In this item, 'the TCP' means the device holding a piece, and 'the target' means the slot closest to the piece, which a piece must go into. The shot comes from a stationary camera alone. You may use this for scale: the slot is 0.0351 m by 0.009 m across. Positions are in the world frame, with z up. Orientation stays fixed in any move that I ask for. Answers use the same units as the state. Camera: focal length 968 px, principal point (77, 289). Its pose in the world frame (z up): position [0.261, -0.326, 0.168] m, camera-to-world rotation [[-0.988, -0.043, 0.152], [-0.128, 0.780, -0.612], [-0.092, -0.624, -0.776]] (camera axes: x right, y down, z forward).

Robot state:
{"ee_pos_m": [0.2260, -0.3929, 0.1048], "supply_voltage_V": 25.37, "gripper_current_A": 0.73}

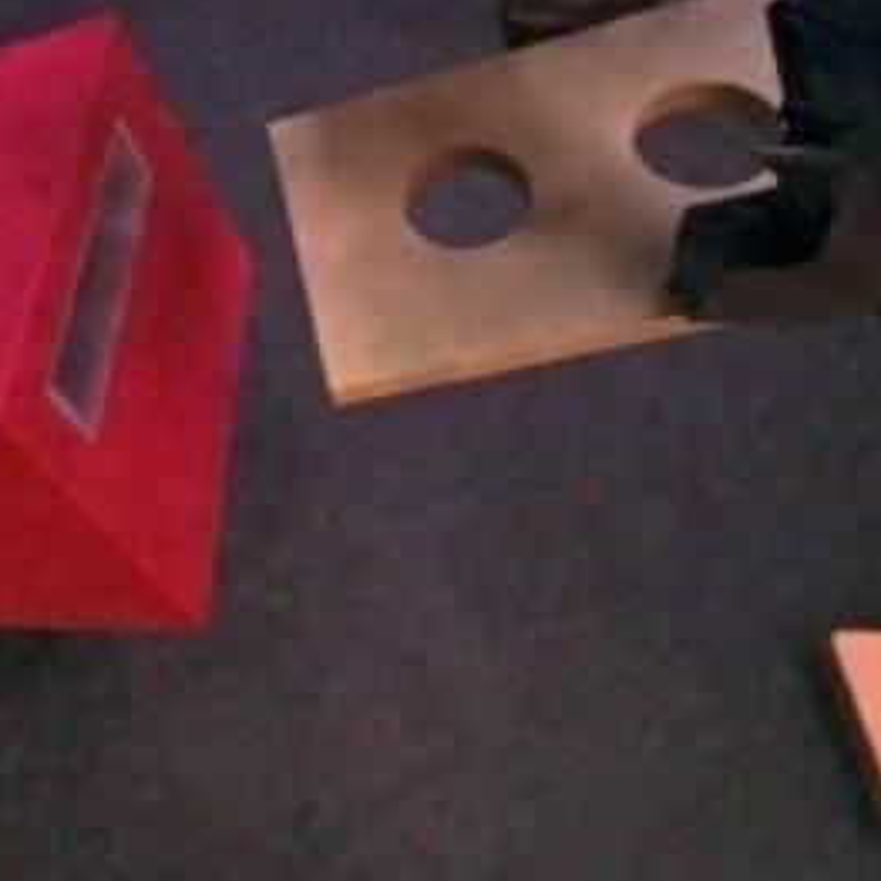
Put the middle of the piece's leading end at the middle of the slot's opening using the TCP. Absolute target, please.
[0.2454, -0.3958, 0.0985]
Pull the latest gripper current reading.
0.73 A
